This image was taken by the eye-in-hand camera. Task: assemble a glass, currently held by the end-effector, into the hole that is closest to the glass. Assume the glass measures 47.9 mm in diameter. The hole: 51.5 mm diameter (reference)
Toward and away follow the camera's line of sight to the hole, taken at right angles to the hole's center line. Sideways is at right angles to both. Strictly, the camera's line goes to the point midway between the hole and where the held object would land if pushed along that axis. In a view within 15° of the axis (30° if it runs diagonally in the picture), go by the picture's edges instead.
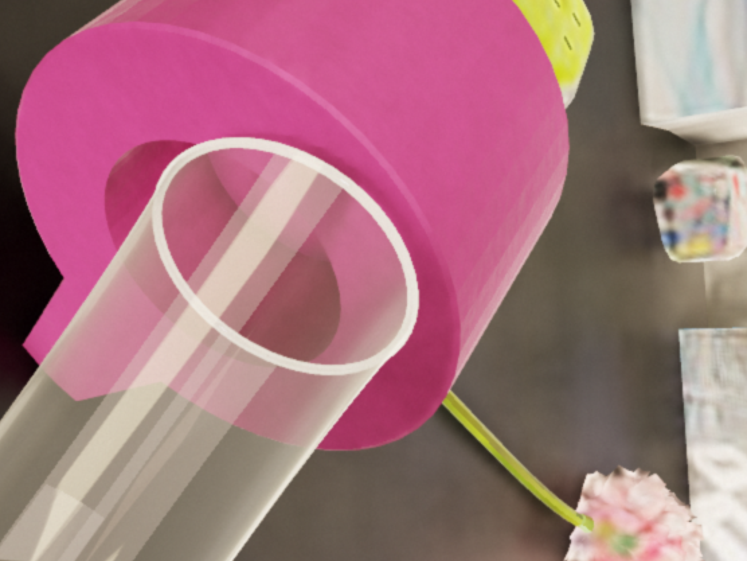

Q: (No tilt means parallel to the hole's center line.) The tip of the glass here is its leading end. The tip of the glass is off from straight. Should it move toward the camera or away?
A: toward
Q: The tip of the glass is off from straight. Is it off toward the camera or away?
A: away
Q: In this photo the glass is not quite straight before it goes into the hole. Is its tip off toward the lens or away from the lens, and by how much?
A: Away from the lens, 3°
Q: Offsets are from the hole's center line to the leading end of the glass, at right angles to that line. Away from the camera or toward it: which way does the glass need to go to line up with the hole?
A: away
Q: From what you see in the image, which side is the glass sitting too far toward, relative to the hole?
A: The right
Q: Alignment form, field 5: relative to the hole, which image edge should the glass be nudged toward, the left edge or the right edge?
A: Left edge
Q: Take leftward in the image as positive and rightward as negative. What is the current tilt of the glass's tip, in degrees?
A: 3°
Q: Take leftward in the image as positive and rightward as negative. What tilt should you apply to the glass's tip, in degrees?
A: -3°
